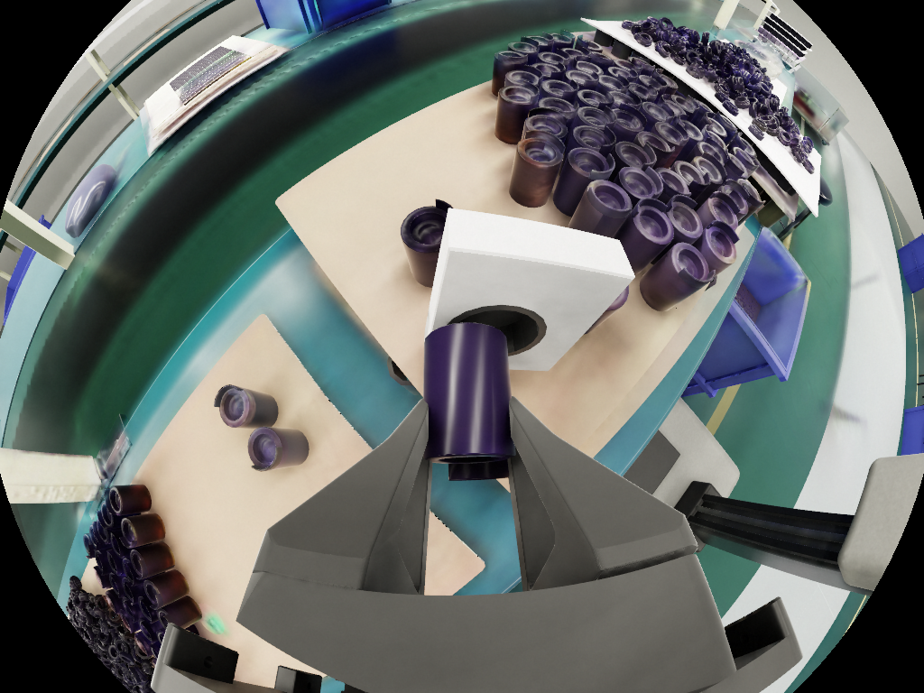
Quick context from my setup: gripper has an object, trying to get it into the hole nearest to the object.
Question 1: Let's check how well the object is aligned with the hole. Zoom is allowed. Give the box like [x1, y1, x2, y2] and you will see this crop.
[330, 270, 590, 530]
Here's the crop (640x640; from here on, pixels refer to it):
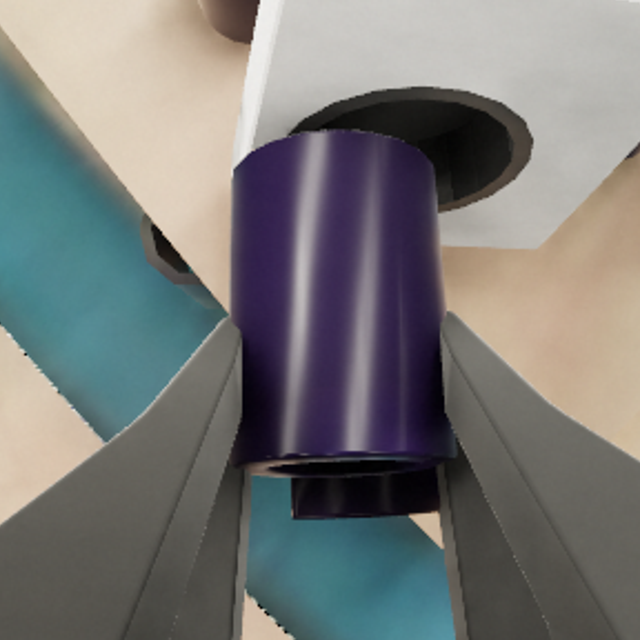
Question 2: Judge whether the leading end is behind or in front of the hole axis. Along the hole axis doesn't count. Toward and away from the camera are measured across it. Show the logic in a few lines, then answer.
Leading end at (332, 176), hole at (405, 161)
Gap along the axis ≈ 3.8 mm
Pushed straight in, it lands at (332, 154)
Its miss has a component of 11.9 px toward the viewer
Scale that way ≈ 3.28 px/mm
Offset = 11.9 / 3.28 = 3.6 mm
=> in front
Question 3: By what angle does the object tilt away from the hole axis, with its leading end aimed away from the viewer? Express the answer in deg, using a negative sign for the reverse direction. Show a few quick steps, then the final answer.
If it were straight, the object would be seen about 61° from end-on
It's seen about 64° from end-on
Its back end leans 64 - 61 = 3° away from the viewer, so its leading end points toward the viewer
=> -3
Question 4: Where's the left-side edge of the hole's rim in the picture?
(295, 169)
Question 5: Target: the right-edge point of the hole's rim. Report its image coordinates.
(513, 154)
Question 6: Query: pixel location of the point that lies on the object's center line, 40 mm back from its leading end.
(342, 445)
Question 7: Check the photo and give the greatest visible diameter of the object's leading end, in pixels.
203 px
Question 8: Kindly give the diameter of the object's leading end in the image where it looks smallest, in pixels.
89 px
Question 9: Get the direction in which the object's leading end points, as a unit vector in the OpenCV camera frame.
[-0.03, -0.91, 0.42]
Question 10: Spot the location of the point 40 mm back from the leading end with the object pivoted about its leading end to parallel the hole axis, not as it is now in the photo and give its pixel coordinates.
(343, 443)
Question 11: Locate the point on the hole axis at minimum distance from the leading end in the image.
(407, 183)
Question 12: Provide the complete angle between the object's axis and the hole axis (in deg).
3 deg
